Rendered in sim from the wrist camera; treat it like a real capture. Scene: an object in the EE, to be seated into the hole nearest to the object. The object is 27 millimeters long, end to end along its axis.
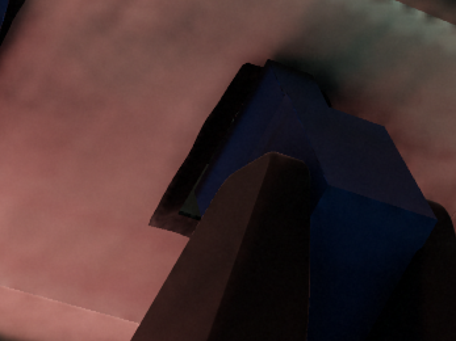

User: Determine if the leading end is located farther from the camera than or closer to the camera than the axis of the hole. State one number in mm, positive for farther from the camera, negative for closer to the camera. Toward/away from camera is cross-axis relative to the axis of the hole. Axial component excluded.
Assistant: -4
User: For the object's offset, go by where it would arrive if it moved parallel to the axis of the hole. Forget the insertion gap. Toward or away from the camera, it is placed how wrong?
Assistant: Too much toward the camera
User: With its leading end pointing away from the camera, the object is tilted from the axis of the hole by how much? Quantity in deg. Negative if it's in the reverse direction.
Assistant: 2
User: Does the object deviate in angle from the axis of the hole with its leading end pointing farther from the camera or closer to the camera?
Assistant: Farther
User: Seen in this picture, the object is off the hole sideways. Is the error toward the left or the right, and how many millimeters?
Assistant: Toward the right, 2 mm
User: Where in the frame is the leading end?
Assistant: (265, 137)
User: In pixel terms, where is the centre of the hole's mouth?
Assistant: (253, 162)
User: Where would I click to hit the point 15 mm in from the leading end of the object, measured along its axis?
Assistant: (297, 218)
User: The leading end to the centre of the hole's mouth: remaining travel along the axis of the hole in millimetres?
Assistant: 1 mm
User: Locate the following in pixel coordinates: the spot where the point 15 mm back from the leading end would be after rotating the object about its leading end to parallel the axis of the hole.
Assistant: (285, 225)
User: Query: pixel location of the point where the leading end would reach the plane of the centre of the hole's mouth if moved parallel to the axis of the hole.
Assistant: (264, 132)
